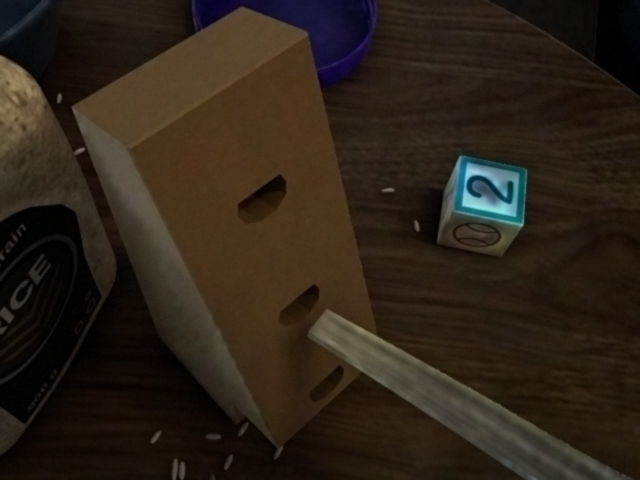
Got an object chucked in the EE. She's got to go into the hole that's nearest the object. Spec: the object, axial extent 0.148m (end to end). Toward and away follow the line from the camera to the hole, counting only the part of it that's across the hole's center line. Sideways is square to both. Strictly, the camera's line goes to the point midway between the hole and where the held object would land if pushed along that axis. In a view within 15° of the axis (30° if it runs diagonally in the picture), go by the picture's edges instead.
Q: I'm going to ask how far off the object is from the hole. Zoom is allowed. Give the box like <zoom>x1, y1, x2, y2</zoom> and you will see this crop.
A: <zoom>240, 250, 470, 480</zoom>
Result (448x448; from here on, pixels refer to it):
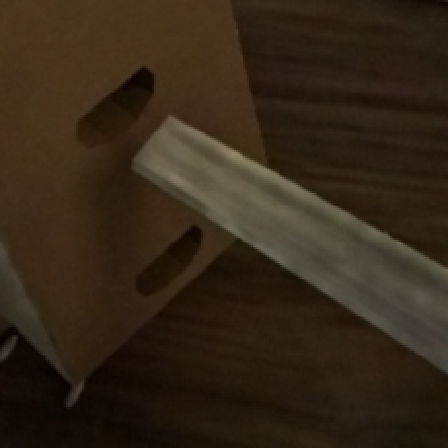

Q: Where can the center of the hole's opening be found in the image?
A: (118, 112)

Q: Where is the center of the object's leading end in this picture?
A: (151, 142)

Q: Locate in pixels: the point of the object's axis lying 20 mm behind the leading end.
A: (270, 213)

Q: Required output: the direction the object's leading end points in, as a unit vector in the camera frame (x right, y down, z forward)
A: [-0.81, -0.43, 0.39]

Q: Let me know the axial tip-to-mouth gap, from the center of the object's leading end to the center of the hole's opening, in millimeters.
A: 7.9

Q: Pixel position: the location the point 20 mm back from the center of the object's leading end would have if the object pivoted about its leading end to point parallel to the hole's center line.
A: (250, 219)

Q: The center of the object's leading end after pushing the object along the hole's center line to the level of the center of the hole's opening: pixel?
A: (116, 114)

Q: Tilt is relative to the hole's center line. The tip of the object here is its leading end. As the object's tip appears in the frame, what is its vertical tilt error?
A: Tip tilted down

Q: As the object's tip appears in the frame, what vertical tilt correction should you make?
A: Tip tilted up

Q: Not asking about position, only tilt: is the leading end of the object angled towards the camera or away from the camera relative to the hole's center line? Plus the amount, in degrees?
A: 14.1 degrees towards

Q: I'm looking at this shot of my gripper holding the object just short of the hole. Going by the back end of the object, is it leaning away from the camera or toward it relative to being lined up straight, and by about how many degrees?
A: Away from the camera, 14.1°

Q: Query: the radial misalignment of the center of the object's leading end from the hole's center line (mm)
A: 0.5
